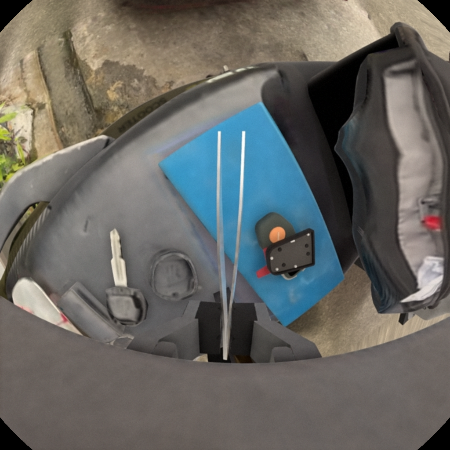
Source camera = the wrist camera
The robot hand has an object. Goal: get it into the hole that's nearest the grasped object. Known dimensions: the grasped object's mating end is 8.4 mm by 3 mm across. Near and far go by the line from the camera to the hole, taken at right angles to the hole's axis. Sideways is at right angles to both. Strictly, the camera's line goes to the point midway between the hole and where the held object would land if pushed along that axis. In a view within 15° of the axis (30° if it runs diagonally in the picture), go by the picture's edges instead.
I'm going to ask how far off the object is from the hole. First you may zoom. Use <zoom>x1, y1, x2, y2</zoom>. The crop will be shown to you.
<zoom>190, 310, 290, 410</zoom>
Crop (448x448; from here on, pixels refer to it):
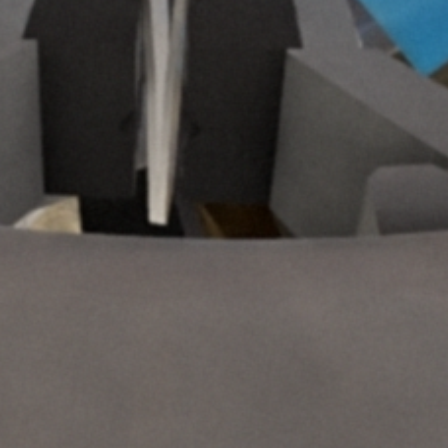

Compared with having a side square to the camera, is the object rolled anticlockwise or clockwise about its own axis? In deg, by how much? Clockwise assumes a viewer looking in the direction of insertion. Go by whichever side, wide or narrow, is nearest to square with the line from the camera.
8 degrees clockwise

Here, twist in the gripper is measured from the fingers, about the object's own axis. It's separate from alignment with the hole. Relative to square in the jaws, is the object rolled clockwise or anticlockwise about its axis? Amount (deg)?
7 degrees clockwise

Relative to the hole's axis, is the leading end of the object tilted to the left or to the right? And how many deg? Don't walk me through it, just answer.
21 degrees left

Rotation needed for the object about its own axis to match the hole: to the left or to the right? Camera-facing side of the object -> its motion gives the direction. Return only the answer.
right

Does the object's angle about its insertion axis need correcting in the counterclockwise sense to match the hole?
Yes.

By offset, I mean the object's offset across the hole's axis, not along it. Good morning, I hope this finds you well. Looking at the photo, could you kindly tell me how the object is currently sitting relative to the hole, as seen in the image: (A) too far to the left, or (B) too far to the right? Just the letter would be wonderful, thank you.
A

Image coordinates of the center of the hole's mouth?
[243, 231]

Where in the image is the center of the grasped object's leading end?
[161, 207]

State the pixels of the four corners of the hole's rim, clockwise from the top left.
[201, 204], [260, 180], [290, 258], [226, 284]

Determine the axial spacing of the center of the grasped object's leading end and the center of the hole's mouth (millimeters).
10.1

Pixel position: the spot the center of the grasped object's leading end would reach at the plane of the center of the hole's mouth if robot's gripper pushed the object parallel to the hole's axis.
[190, 244]
